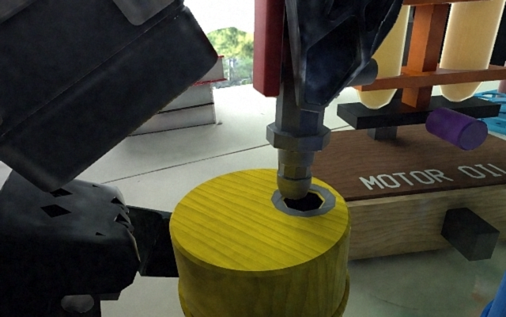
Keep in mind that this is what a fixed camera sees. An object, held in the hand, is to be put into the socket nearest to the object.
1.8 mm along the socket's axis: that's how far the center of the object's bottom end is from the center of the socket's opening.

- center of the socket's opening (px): (303, 198)
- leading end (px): (292, 192)
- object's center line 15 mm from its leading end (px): (296, 153)
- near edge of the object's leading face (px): (292, 200)
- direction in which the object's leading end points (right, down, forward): [-0.02, 0.92, 0.39]
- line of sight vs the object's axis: 61°
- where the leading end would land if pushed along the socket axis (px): (292, 197)
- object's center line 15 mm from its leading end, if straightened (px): (292, 153)
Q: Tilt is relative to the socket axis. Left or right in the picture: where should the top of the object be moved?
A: Left
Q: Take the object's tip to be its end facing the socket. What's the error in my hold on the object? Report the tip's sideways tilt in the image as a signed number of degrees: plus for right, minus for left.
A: -4°
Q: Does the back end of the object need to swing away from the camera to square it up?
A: No
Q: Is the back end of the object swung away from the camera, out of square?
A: Yes
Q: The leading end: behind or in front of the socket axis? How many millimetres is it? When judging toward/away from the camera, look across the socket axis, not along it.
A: behind, 0.6 mm
